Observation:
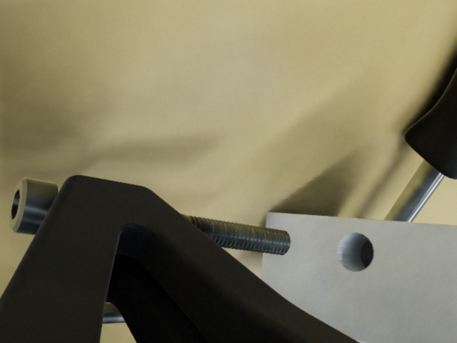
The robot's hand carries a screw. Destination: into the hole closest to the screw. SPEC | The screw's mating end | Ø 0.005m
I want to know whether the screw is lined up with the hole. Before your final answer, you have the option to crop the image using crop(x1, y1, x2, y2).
crop(180, 103, 420, 343)
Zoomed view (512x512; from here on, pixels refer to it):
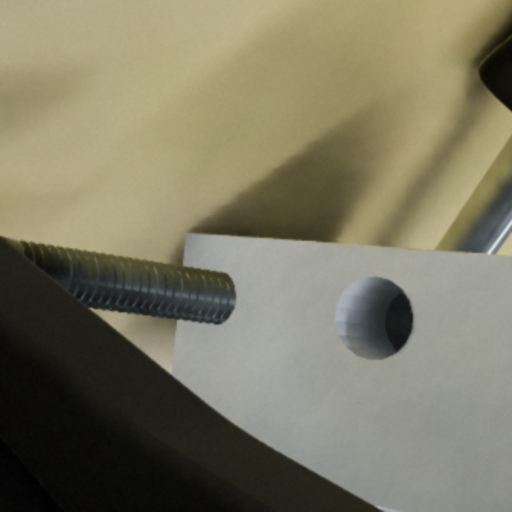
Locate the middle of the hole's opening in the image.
(373, 318)
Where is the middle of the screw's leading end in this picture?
(222, 298)
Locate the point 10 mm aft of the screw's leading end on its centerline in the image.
(135, 286)
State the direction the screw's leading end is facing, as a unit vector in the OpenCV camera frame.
[0.83, 0.18, 0.53]
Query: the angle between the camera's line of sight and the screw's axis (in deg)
51
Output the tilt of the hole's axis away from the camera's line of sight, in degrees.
25
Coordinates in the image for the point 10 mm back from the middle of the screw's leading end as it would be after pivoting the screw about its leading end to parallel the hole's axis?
(162, 291)
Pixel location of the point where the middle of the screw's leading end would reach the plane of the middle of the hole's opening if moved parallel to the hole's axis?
(356, 315)
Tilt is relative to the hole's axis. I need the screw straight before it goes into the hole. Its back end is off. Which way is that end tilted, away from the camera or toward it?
Away from the camera.
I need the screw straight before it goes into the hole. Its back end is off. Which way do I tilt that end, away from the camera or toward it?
Toward the camera.
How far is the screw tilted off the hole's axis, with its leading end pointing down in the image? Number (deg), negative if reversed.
1
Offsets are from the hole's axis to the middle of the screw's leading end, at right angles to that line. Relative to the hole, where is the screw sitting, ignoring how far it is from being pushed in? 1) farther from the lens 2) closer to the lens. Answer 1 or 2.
1
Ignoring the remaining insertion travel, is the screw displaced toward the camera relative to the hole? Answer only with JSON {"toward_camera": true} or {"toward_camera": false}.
{"toward_camera": false}
